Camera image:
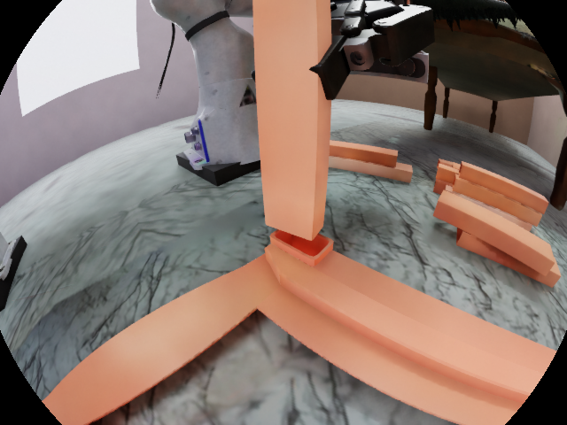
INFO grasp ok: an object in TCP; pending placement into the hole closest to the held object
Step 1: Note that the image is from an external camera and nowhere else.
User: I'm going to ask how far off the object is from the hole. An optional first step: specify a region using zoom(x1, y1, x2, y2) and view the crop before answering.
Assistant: zoom(150, 0, 490, 340)
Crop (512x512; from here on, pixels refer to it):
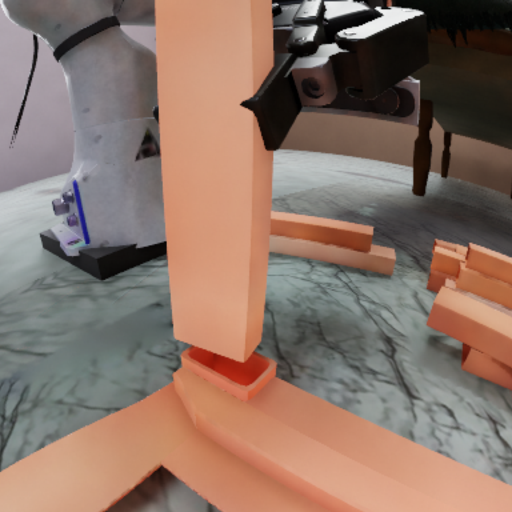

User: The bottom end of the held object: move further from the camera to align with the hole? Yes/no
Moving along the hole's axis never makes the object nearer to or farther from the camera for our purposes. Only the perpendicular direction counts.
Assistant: no

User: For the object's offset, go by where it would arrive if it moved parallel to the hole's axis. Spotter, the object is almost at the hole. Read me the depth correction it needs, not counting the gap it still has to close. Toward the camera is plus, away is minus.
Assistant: +3.9 mm

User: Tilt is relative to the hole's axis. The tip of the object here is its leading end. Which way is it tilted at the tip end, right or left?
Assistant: left

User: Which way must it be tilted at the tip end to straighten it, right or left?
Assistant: right

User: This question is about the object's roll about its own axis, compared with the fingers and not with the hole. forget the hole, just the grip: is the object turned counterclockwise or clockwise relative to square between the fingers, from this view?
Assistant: counterclockwise

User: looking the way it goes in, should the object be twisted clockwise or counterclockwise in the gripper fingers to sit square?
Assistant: clockwise

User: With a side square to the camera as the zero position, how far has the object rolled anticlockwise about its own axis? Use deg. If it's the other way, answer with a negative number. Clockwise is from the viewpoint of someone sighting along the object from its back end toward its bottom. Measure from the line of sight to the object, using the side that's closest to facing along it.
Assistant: -29

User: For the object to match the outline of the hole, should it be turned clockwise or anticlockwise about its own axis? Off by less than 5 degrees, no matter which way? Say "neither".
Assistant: clockwise

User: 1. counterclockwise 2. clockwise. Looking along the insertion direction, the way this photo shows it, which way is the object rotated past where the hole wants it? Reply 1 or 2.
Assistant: 1
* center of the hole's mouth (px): (227, 359)
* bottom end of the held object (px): (217, 338)
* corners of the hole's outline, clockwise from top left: (184, 354), (212, 334), (273, 363), (247, 389)
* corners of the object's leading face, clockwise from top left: (172, 337), (195, 317), (262, 338), (244, 363)
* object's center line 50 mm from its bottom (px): (217, 230)
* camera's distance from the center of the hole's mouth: 14.7 cm
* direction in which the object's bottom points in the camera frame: [0.02, 0.84, 0.54]
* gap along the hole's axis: 9.3 mm
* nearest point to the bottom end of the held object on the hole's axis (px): (227, 343)
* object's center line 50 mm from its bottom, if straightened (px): (212, 231)
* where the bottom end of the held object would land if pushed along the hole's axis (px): (218, 354)
